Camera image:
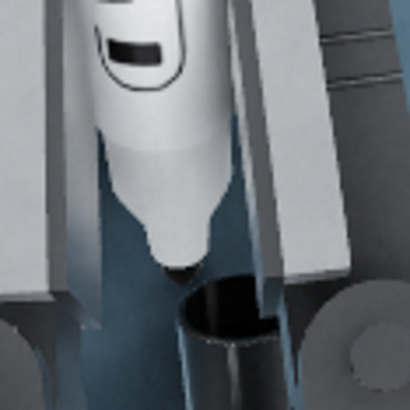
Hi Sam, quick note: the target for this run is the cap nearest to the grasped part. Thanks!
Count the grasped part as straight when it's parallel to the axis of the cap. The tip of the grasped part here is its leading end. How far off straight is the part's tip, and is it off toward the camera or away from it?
14°, away from the camera

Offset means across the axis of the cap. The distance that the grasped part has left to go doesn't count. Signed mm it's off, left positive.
6 mm

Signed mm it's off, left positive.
6 mm

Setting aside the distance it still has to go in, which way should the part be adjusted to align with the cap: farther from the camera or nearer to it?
Nearer

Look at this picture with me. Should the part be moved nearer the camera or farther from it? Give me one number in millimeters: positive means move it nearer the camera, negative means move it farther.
+2 mm

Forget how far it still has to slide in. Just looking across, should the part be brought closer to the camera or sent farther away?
closer
